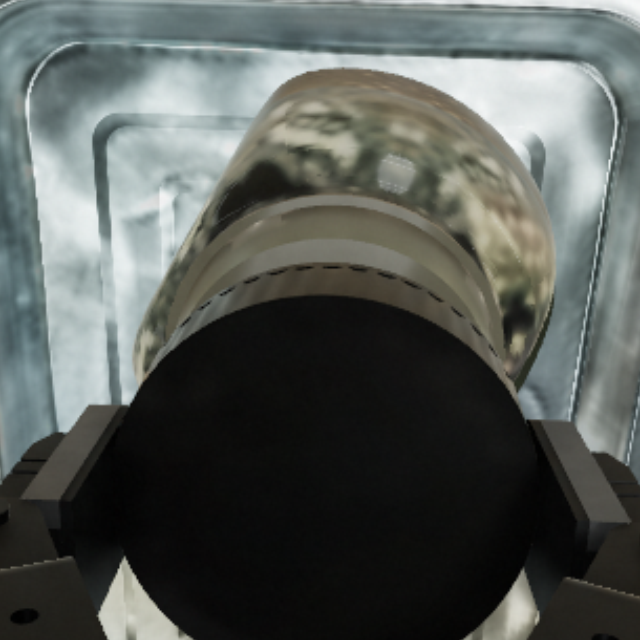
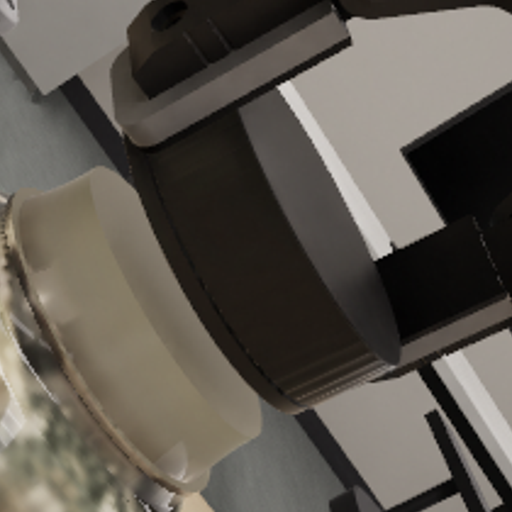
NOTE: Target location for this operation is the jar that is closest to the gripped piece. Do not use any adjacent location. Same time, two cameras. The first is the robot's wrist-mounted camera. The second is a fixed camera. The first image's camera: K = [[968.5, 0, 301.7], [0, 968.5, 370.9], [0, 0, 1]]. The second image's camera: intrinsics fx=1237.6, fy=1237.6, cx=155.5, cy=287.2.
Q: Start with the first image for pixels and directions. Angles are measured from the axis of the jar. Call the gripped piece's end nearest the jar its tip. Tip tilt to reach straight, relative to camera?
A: 6° toward the camera.
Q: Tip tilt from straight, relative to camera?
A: 6° away from the camera.
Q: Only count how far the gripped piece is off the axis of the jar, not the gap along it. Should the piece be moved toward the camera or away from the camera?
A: toward the camera
